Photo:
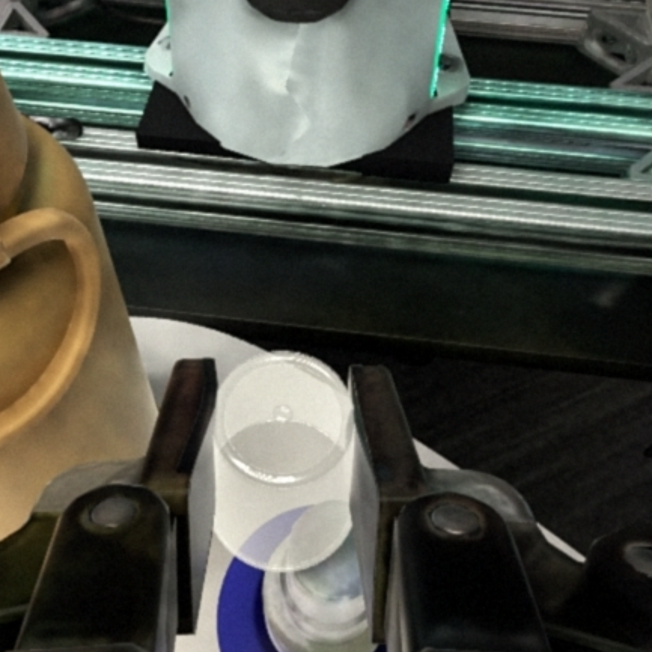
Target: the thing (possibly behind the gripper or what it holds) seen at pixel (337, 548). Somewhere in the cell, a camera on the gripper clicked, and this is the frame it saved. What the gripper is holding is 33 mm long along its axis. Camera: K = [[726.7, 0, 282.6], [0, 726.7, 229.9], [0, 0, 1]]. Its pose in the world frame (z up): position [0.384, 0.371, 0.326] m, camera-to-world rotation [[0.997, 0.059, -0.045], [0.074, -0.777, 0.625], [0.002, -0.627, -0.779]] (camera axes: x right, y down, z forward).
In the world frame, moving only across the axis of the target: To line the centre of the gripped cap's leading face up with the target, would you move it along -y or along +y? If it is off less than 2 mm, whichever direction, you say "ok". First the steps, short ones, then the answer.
Move right ≈ 10.8 mm, along [1.00, -0.05, 0.00]
Move to the far side ≈ -6.9 mm, along [0.05, 1.00, 0.00]
y: 10.8 × -0.05 + -6.9 × 1.0 = -7.4 mm
Final answer: -y
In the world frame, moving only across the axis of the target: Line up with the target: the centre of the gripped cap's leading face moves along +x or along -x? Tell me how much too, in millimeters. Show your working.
Move right ≈ 10.8 mm, along [1.00, -0.05, 0.00]
Move to the far side ≈ -6.9 mm, along [0.05, 1.00, 0.00]
x: 10.8 × 1.0 + -6.9 × 0.05 = 10.5 mm
Final answer: 10.5 mm +x
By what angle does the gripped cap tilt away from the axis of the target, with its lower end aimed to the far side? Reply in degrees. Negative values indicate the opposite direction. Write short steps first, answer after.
If it were straight, the gripped cap would be seen about 19° from end-on
It's seen about 18° from end-on
Its tail end leans 19 - 18 = 1° to the near side, so its lower end points to the far side
Final answer: 1
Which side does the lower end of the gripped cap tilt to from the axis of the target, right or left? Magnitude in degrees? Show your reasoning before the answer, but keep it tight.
Lower end at (281, 490)
30 mm back along its center line: (282, 422)
If it were straight, that would be at (282, 419)
The difference has a component of 1.0 px right
At about 6.79 px/mm, that's 1.0 / 6.79 = 0.1 mm
Its tail end leans asin(0.1 / 30) = 0° that way
Final answer: 0°
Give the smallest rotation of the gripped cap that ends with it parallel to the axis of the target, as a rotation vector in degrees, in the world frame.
[-1, 0, 0]
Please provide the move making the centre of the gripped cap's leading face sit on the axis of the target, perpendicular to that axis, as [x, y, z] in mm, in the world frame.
[10.5, -7.4, 0.0]
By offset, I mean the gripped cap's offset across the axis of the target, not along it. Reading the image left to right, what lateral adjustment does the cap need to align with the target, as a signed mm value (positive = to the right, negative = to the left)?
+10.8 mm
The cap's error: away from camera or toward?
Away from the camera.
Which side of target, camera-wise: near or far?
Far.
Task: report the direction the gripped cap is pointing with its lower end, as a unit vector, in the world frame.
[0.00, 0.01, -1.00]
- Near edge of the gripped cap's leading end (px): (271, 572)
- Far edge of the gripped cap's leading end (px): (290, 418)
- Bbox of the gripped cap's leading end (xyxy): [205, 418, 358, 572]
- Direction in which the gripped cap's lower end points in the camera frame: [-0.01, 0.62, 0.79]
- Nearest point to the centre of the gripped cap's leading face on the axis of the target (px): (339, 538)
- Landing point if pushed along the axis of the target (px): (281, 502)
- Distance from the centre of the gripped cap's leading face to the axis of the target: 12.8 mm
